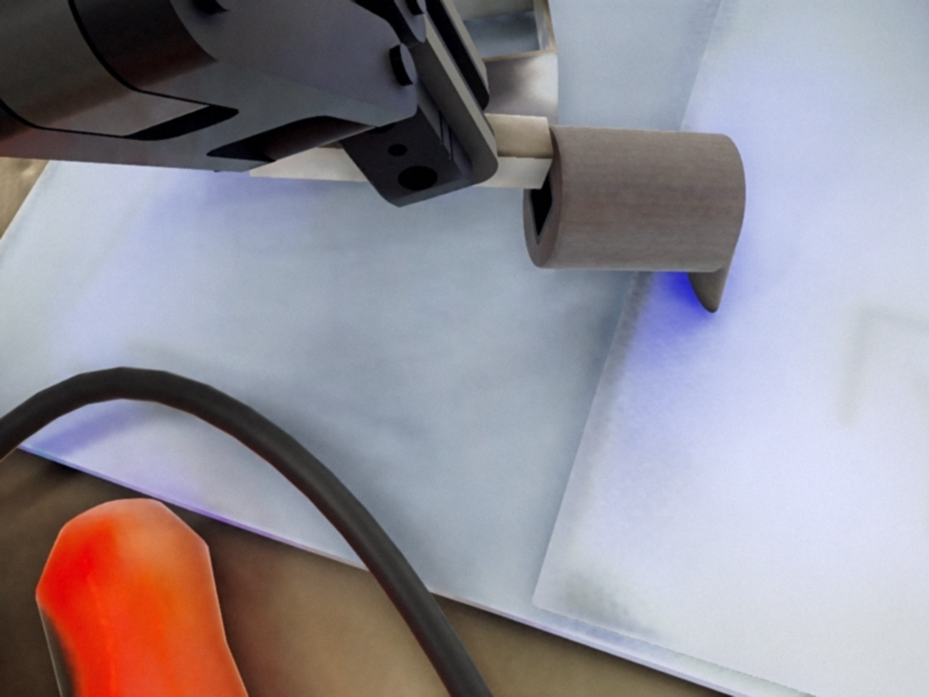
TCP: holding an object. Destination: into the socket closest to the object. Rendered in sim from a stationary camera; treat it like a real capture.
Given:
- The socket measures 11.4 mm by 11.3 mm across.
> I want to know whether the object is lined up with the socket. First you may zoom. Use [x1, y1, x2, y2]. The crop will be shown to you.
[380, 0, 660, 280]
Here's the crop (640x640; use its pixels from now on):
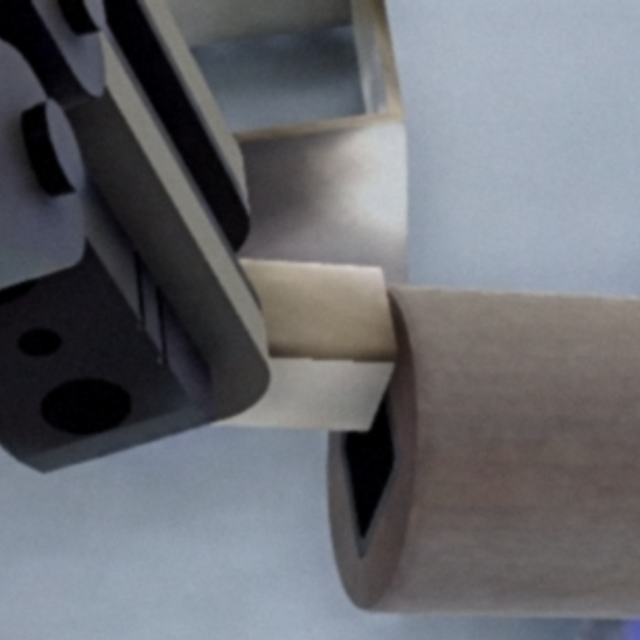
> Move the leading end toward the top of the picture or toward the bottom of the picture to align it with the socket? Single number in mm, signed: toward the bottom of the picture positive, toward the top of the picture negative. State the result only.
8.2
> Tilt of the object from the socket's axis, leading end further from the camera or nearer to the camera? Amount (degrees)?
Further, 1°
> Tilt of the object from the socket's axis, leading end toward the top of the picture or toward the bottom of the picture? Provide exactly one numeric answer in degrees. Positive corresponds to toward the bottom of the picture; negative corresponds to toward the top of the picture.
0
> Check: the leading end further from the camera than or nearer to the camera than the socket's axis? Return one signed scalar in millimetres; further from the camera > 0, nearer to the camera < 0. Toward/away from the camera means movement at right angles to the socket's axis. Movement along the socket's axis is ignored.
-1.3
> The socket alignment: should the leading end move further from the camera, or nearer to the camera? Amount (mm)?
Further, 1.3 mm
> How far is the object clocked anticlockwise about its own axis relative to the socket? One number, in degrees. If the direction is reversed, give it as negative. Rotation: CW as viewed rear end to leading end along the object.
0
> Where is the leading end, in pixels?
(373, 350)
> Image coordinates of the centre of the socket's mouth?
(368, 450)
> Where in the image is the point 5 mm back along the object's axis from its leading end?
(315, 347)
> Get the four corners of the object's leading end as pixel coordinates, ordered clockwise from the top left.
(380, 262), (398, 355), (366, 436), (349, 345)
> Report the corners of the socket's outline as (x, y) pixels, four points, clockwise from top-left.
(376, 353), (395, 460), (361, 545), (343, 441)
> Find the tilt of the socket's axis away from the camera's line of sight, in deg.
74°
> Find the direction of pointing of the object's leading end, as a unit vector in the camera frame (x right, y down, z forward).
[0.98, 0.01, 0.22]
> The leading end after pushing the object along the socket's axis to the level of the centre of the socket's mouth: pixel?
(378, 350)
